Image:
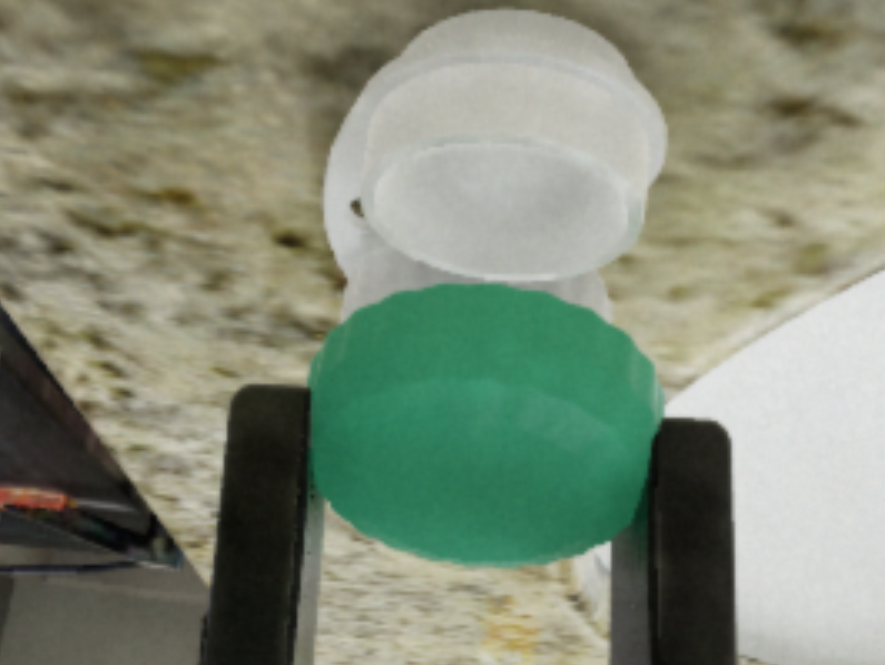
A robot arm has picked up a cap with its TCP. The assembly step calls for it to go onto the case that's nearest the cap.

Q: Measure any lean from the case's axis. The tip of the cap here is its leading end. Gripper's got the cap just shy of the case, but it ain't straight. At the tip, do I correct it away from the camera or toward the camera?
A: Toward

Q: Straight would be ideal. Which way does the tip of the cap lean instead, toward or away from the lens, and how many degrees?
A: Away from the lens, 15.4°

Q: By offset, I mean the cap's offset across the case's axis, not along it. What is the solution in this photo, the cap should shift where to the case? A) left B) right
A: A

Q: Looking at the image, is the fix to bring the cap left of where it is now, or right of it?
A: The fix is to bring it left.
